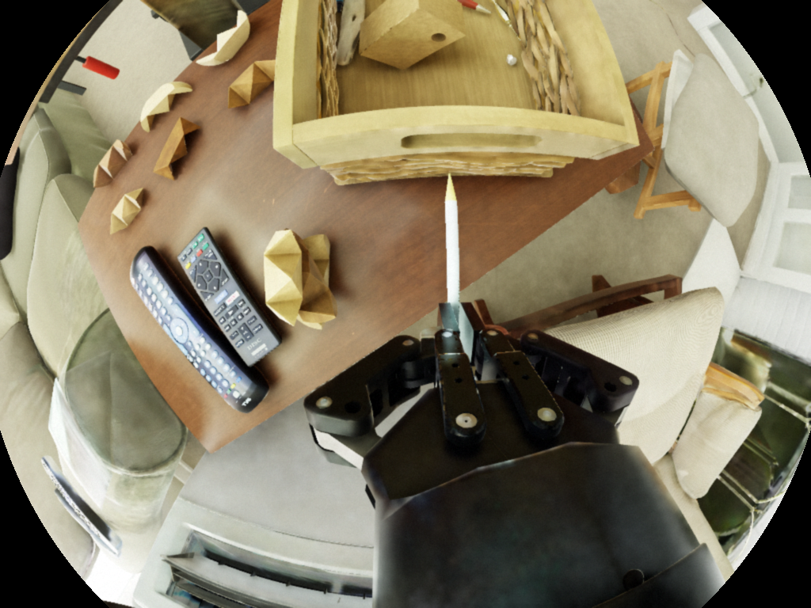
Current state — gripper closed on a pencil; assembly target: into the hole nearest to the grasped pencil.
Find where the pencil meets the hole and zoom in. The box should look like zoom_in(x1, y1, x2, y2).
zoom_in(320, 10, 550, 240)
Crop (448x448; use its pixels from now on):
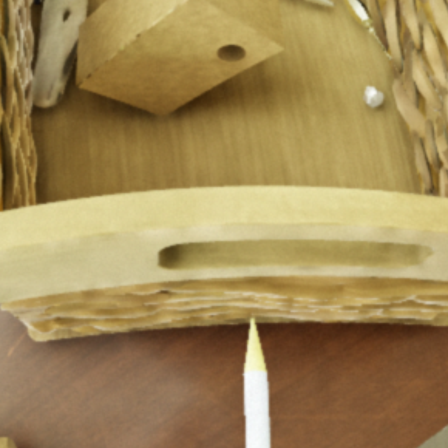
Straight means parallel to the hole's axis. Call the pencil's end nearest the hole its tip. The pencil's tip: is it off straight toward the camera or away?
Away, by 7°.
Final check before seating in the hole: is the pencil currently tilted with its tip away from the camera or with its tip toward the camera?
It is tilted with its tip 7° away from the camera.
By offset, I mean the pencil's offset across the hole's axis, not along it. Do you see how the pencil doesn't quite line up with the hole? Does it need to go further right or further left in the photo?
It needs to go further left.
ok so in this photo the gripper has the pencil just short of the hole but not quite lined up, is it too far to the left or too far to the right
too far to the right
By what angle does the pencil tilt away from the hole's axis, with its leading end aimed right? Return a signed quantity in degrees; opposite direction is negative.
-1
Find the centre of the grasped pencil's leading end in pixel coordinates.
x=252, y=318
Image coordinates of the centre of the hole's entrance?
x=231, y=53
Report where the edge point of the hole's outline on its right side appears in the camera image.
x=246, y=52
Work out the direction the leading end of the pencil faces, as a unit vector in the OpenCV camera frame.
[-0.02, -1.00, -0.09]
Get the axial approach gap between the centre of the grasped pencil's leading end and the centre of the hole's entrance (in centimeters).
11.07 cm
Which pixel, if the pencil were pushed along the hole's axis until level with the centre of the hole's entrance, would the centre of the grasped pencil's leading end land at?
x=236, y=53
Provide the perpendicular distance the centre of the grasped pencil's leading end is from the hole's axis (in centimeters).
0.19 cm
